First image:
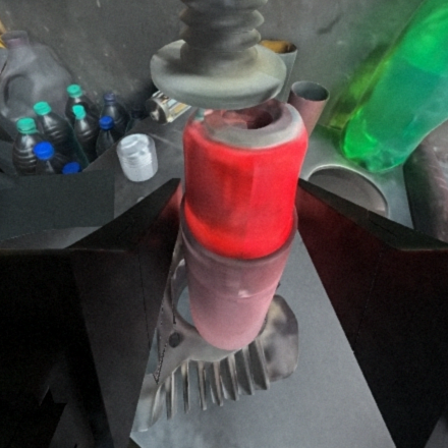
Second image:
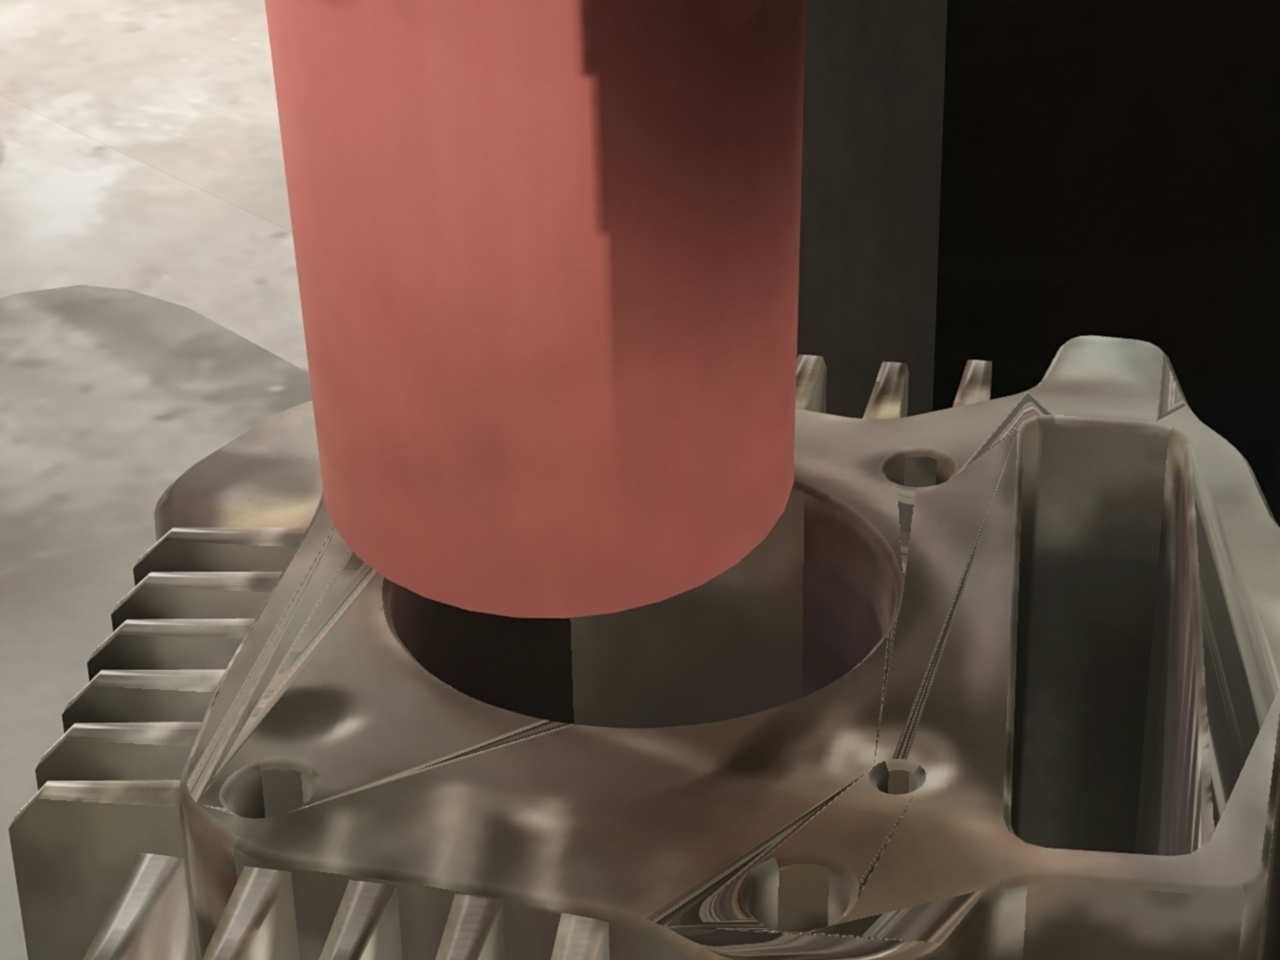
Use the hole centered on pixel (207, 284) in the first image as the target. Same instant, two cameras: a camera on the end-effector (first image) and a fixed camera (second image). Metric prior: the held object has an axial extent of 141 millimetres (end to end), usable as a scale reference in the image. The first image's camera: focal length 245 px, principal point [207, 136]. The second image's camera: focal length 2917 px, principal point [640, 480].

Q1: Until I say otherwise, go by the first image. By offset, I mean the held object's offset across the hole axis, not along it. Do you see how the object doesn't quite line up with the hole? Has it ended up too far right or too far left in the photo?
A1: It's ended up too far right.
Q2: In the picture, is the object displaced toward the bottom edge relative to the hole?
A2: Yes
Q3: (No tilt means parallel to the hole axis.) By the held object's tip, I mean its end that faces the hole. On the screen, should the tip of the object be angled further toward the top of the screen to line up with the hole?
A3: Yes
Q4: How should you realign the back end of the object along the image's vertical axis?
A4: Tilt it down
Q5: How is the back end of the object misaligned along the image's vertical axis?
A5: Tilted up
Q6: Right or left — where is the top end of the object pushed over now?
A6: It is pushed over to the left.
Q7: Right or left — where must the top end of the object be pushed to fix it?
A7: It must be pushed to the right.
